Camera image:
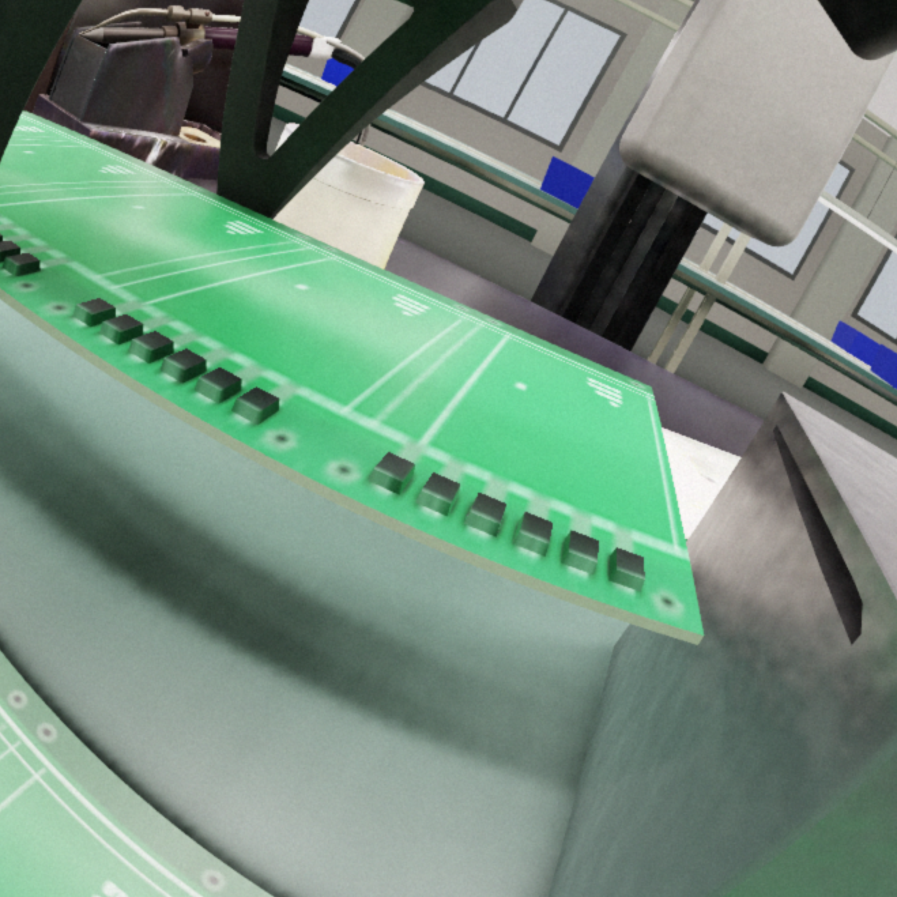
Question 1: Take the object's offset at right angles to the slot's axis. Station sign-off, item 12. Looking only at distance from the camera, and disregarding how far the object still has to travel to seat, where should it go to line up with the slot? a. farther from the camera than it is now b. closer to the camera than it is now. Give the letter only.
a
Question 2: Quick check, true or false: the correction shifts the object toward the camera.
False
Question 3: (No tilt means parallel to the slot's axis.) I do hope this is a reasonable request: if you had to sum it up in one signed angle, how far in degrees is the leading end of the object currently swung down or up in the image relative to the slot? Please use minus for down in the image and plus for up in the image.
+6°
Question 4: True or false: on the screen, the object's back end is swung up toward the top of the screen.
False
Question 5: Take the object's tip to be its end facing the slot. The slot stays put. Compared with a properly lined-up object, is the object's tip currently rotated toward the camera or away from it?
The tip is rotated 8° away from the camera.
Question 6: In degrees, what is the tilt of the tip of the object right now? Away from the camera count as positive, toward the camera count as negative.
+8°
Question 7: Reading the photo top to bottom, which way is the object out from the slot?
Toward the bottom
